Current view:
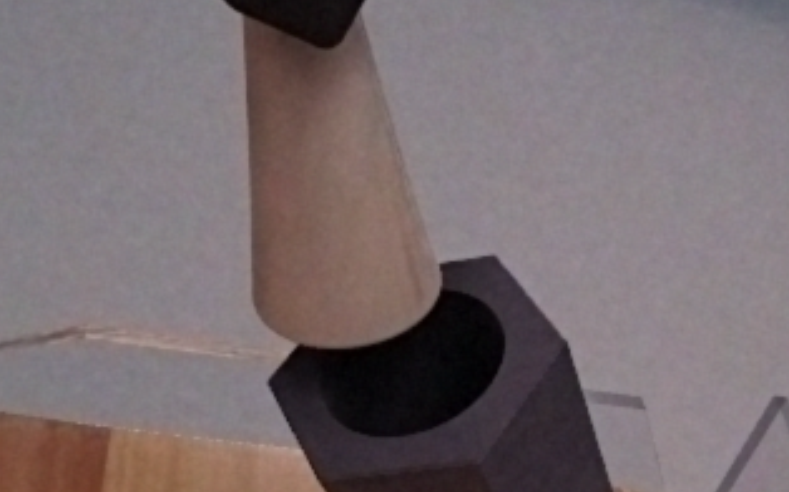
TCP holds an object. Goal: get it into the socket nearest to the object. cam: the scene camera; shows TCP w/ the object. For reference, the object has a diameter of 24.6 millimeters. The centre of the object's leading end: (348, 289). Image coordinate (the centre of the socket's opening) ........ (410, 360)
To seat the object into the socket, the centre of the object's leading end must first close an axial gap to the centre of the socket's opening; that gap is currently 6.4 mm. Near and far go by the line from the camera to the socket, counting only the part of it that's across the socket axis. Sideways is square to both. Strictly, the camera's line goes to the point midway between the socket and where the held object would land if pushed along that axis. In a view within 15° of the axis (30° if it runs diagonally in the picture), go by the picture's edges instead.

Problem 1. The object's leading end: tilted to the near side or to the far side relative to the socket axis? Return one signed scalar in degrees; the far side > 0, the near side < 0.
-1
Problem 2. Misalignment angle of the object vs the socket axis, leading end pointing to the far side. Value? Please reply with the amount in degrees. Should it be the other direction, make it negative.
-1
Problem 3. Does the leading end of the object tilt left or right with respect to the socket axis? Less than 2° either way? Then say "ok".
left
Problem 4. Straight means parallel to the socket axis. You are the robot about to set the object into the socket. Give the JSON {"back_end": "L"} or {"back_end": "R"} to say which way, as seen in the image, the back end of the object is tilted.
{"back_end": "R"}
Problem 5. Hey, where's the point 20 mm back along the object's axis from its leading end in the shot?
(325, 152)
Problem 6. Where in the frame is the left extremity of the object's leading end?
(255, 313)
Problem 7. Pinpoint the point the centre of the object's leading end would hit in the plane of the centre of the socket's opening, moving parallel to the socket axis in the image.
(365, 323)
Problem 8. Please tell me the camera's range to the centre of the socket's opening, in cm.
14.7 cm
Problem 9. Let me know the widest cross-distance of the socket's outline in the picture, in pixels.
194
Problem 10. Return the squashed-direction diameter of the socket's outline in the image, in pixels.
134
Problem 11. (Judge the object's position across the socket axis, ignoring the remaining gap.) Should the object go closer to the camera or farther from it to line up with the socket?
Closer
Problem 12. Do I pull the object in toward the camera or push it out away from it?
Pull it in toward the camera, 10.3 mm.
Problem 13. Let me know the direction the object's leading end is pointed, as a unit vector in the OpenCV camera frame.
[0.02, 0.65, 0.76]
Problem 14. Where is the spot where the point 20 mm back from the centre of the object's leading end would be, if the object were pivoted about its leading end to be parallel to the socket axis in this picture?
(285, 167)
